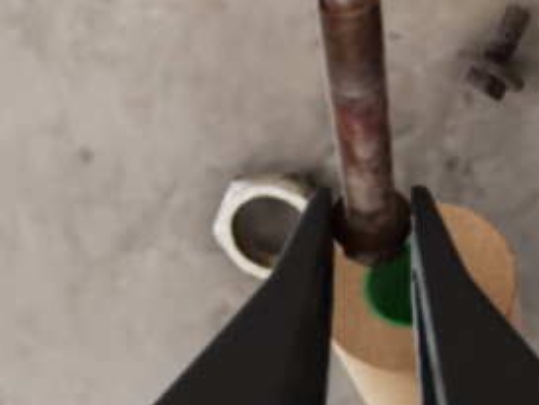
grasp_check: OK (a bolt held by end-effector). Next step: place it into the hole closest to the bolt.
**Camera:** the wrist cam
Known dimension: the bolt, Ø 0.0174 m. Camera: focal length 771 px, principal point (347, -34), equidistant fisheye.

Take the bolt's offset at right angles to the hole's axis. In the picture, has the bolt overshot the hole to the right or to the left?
It has overshot to the left.
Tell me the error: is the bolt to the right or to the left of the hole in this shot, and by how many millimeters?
To the left, 5.8 millimeters
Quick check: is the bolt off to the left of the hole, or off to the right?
It's off to the left.
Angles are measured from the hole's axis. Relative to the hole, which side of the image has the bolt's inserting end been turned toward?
Left
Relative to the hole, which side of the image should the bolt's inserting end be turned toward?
Right
